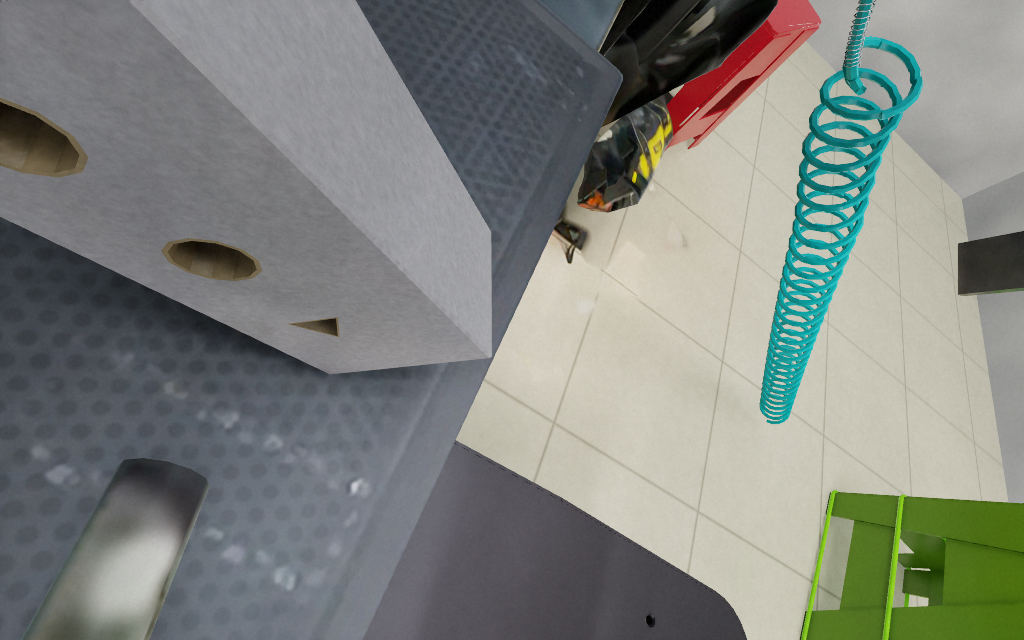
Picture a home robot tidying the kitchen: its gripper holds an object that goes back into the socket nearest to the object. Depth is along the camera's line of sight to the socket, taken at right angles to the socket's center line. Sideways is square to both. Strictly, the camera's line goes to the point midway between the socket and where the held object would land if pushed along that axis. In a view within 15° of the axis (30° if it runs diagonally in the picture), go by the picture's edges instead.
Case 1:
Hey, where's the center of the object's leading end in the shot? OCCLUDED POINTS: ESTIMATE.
[165, 475]
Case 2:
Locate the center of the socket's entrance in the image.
[213, 261]
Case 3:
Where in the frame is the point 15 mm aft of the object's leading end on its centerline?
[104, 601]
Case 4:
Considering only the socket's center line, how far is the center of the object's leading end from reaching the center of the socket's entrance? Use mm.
32.0 mm
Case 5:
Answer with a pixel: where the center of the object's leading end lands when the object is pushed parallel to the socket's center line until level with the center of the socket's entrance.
[211, 260]
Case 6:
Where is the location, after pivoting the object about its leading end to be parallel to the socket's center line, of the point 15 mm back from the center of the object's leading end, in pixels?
[137, 603]
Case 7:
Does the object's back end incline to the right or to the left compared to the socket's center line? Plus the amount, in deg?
Left, 12.7 deg
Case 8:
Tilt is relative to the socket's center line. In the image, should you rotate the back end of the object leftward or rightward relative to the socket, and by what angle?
Rightward, 12.7°
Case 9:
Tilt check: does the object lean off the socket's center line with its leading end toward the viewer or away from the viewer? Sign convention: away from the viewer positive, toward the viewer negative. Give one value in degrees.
13.3
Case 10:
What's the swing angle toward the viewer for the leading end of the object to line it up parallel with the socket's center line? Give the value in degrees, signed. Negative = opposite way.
13.3
